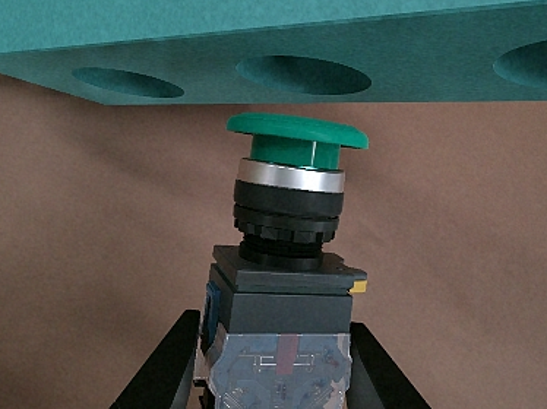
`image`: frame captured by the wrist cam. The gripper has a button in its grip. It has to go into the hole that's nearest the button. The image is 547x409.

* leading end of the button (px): [299, 117]
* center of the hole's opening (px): [303, 77]
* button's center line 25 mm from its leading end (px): [287, 208]
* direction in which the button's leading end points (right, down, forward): [0.13, -0.99, 0.04]
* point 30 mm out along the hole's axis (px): [291, 177]
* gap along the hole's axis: 14.3 mm
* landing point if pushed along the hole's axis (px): [304, 67]
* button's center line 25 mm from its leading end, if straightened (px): [288, 208]
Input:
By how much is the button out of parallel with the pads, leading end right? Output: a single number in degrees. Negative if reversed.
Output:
1
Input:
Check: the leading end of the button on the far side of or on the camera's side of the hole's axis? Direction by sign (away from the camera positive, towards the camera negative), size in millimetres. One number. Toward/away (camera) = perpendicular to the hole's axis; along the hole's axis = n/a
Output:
-10.7
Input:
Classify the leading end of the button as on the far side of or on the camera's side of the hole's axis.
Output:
camera's side
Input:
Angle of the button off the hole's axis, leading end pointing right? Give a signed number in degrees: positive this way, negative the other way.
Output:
1
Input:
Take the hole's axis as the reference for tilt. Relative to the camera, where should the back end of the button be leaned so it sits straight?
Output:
Toward the camera
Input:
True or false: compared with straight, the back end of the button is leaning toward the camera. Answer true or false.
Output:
false
